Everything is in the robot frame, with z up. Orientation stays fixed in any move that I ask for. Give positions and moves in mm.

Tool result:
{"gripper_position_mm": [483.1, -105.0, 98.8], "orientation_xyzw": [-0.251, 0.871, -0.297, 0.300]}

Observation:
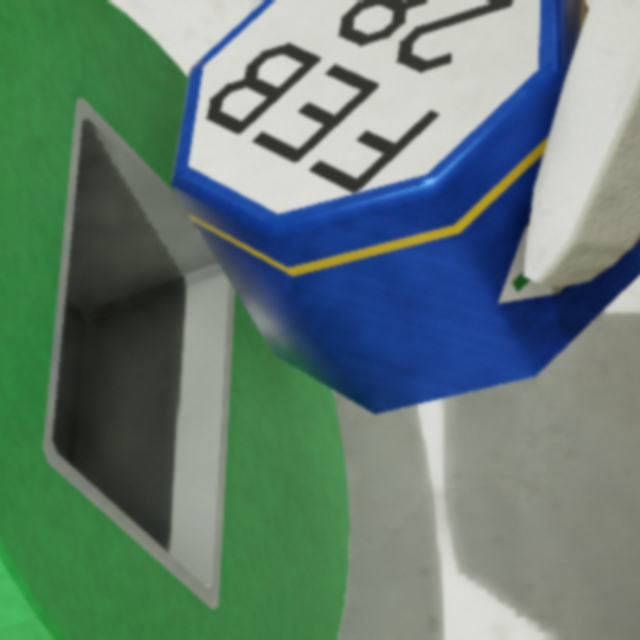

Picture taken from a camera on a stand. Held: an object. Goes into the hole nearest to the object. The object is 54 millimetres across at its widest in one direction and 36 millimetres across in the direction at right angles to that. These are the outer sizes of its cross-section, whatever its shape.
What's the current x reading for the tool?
483.1
